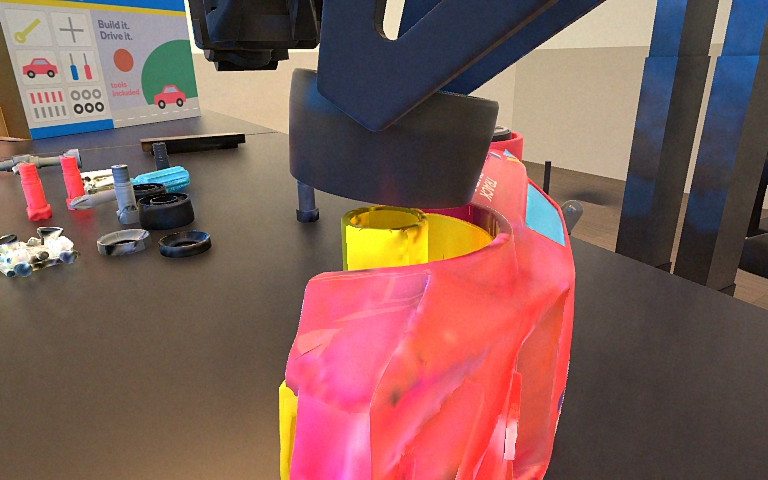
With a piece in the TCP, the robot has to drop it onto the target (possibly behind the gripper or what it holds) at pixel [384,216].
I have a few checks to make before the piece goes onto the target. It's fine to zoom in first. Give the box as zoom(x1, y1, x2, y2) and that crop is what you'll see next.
zoom(260, 40, 510, 290)
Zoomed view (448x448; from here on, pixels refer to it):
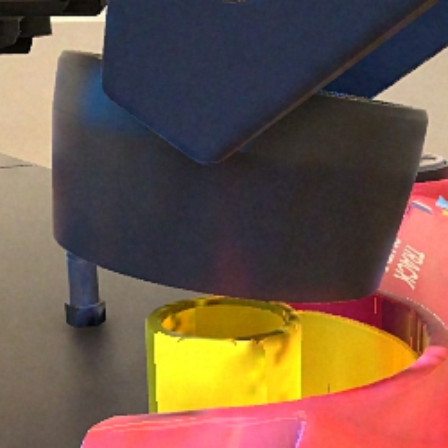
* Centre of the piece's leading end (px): (217, 255)
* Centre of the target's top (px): (223, 316)
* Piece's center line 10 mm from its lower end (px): (229, 181)
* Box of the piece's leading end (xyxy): [52, 218, 379, 305]
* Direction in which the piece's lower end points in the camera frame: [-0.16, 0.94, 0.32]
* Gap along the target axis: 6 mm
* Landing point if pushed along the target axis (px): (218, 297)
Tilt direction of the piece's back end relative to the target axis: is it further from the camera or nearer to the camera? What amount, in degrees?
Further, 2 deg
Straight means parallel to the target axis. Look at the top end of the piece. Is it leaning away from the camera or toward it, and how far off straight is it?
Away from the camera, 2 degrees
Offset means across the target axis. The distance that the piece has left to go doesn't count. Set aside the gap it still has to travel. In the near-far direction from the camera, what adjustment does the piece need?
Move it nearer the camera.
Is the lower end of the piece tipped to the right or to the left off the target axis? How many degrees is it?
Left, 10 deg
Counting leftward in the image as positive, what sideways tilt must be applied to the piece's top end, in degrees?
10°
